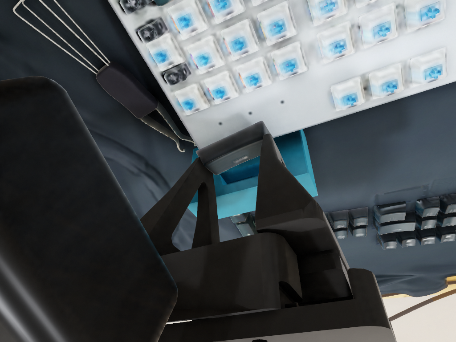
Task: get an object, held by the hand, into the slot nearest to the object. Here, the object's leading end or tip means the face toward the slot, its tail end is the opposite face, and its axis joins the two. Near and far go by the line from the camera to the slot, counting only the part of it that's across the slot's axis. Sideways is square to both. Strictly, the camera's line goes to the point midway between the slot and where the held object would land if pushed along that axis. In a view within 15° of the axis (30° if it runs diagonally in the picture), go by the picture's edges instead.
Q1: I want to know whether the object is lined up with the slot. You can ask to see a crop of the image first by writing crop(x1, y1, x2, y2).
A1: crop(170, 80, 320, 230)
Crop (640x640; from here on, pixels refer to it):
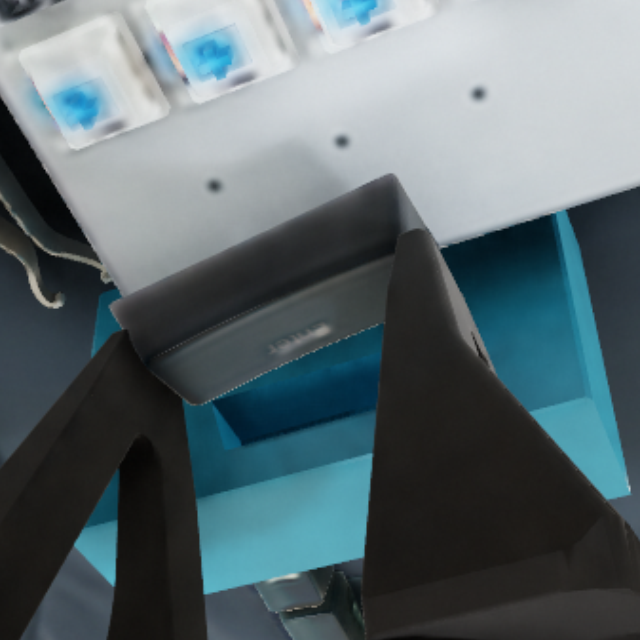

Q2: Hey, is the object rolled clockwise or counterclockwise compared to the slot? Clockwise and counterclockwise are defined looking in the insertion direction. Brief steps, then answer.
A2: Across its leading end, its midline runs from (177, 393) to (447, 275)
Matched to the slot, that would run from (176, 377) to (451, 290)
So it's rolled about 7° counterclockwise
Final answer: Counterclockwise

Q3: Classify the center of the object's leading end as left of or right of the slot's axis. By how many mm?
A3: 0.3 mm right

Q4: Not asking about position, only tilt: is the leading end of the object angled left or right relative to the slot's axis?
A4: Right

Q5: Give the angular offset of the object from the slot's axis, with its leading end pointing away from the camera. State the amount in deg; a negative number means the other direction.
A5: +10

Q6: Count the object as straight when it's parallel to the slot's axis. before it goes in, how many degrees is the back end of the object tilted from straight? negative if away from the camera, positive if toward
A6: +10°

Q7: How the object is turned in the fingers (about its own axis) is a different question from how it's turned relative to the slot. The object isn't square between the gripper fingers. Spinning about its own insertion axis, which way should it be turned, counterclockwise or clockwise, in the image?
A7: clockwise

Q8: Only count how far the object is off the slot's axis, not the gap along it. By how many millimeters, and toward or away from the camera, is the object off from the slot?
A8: 5.9 mm toward the camera.

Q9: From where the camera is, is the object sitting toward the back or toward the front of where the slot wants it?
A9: front

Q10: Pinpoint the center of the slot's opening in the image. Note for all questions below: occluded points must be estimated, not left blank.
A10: (340, 390)

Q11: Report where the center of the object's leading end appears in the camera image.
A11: (308, 336)

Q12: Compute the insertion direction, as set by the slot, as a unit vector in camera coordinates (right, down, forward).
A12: [0.42, 0.61, 0.67]

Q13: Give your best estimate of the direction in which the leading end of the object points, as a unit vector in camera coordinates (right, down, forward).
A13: [0.44, 0.45, 0.78]

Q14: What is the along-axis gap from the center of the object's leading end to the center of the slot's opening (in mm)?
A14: 18.0

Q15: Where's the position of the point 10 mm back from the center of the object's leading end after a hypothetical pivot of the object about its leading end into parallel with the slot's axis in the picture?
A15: (278, 288)
